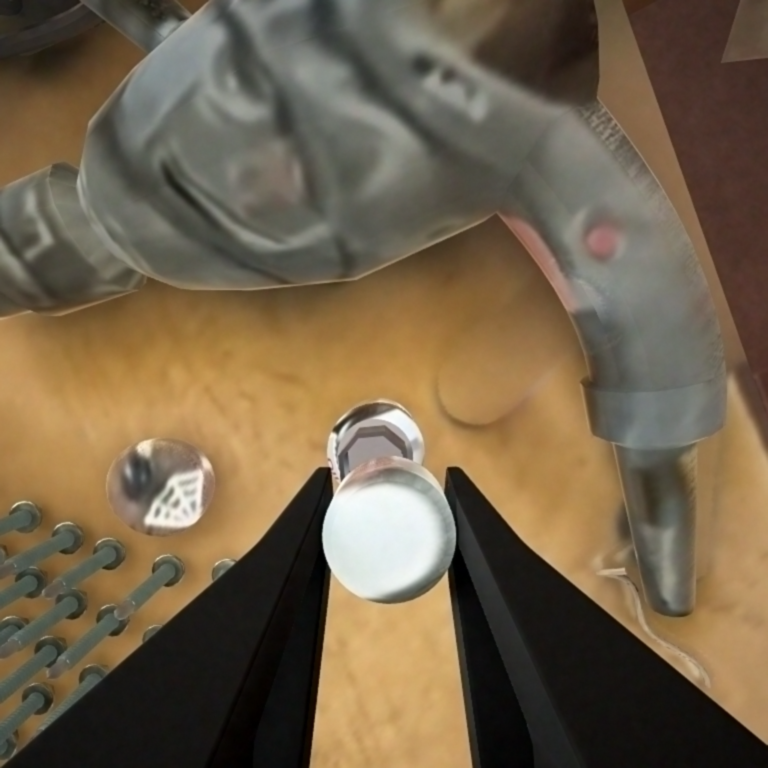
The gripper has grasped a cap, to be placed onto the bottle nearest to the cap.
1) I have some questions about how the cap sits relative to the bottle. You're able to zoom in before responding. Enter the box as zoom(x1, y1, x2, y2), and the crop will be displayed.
zoom(260, 390, 470, 600)
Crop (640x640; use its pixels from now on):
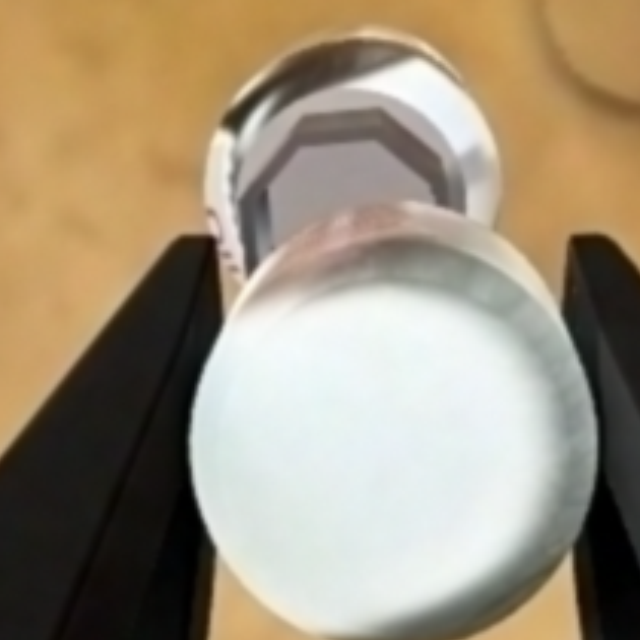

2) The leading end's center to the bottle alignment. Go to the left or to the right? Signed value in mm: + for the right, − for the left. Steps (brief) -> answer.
Leading end at (395, 377), bottle at (346, 233)
Gap along the axis ≈ 28.9 mm
Pushed straight on, it lands at (393, 289)
Its miss has a component of 47.3 px to the right
Scale that way ≈ 10.37 px/mm
Offset = 47.3 / 10.37 = 4.6 mm
Answer: -4.6

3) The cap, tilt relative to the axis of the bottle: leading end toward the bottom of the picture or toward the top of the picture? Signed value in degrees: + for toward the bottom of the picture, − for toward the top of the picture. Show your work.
Leading end at (395, 377)
20 mm back along its center line: (393, 451)
If it were straight, that would be at (397, 471)
The difference has a component of 19.6 px toward the top of the picture
At about 15.83 px/mm, that's 19.6 / 15.83 = 1.2 mm
Its tail end leans asin(1.2 / 20) = 3° that way, so its leading end points toward the bottom of the picture
Answer: 3

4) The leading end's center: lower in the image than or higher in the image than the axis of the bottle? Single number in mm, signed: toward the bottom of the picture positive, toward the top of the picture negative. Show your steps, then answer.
Leading end at (395, 377), bottle at (346, 233)
Gap along the axis ≈ 28.9 mm
Pushed straight on, it lands at (393, 289)
Its miss has a component of 55.8 px toward the bottom of the picture
Scale that way ≈ 10.33 px/mm
Offset = 55.8 / 10.33 = 5.4 mm
Answer: 5.4

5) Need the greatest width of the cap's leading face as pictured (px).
357 px

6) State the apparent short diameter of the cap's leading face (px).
350 px

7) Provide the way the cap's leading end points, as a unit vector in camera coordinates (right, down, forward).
[0.02, 0.04, 1.00]

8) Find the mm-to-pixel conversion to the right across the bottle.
10.4

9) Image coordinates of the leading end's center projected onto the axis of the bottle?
(335, 307)

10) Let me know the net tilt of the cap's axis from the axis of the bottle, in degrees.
4 degrees
